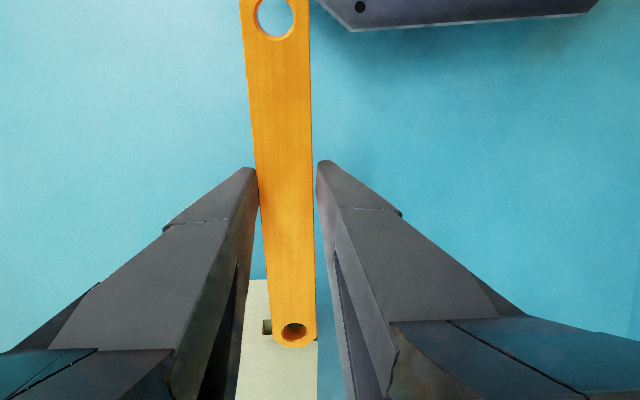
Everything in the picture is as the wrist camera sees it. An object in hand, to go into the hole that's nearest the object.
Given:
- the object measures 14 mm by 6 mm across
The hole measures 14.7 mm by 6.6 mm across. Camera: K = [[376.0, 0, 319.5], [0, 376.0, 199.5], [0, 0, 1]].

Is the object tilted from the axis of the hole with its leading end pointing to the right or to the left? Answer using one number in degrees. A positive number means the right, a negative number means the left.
+1
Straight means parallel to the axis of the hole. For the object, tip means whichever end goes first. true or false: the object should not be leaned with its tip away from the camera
false
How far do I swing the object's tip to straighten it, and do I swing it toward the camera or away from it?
4°, away from the camera
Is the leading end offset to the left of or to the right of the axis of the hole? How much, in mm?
right, 3.9 mm
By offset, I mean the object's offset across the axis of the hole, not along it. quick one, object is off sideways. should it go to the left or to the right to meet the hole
to the left
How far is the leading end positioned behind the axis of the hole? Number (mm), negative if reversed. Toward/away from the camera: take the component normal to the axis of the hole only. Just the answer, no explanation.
-7.8
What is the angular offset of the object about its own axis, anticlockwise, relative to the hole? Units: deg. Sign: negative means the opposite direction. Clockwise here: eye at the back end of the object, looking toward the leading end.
0
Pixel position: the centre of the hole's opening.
(283, 326)
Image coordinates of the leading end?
(295, 340)
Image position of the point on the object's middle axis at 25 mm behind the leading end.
(292, 282)
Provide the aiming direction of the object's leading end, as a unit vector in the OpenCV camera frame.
[0.01, 0.88, 0.48]
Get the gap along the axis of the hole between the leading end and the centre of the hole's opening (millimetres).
2.1 mm
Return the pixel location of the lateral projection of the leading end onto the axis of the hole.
(283, 322)
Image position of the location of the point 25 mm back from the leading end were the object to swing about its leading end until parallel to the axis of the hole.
(293, 286)
